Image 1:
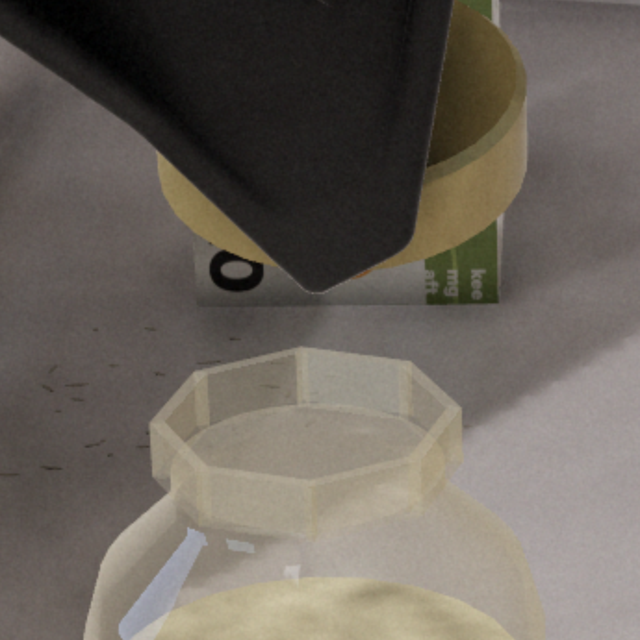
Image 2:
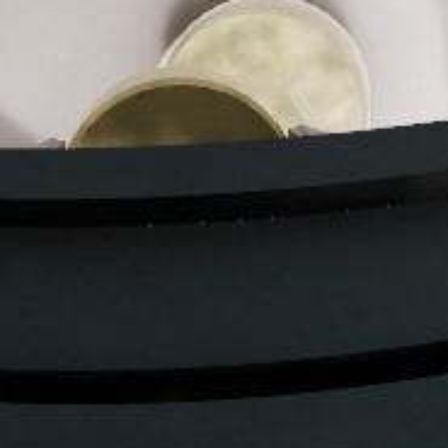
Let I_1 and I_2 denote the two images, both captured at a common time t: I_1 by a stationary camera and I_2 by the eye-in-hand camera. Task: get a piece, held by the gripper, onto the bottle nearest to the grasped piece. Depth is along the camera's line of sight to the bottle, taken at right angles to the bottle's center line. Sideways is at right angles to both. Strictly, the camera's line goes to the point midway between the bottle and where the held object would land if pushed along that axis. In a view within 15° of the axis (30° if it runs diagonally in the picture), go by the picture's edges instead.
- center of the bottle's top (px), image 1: [305, 415]
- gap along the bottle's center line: 0.0249 m

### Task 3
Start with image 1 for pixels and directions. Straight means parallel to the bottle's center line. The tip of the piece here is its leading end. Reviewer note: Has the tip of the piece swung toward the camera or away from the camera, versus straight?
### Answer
The tip has swung 12° away from the camera.

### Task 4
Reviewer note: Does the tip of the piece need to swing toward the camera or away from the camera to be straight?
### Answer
The tip needs to swing 12° toward the camera.
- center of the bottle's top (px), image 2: [242, 150]
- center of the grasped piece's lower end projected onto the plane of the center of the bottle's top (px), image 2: [201, 131]
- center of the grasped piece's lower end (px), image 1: [342, 159]
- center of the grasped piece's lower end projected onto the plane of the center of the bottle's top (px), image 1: [350, 381]
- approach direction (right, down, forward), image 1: [0.05, 0.86, 0.50]

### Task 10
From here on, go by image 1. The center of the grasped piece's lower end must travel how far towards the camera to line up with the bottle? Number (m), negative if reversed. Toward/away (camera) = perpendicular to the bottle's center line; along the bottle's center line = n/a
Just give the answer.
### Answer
0.0072

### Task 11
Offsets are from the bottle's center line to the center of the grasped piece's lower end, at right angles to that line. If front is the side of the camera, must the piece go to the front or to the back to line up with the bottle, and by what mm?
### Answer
To the front, 7.2 mm.
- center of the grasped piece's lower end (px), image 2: [177, 171]
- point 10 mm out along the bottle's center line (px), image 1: [301, 326]
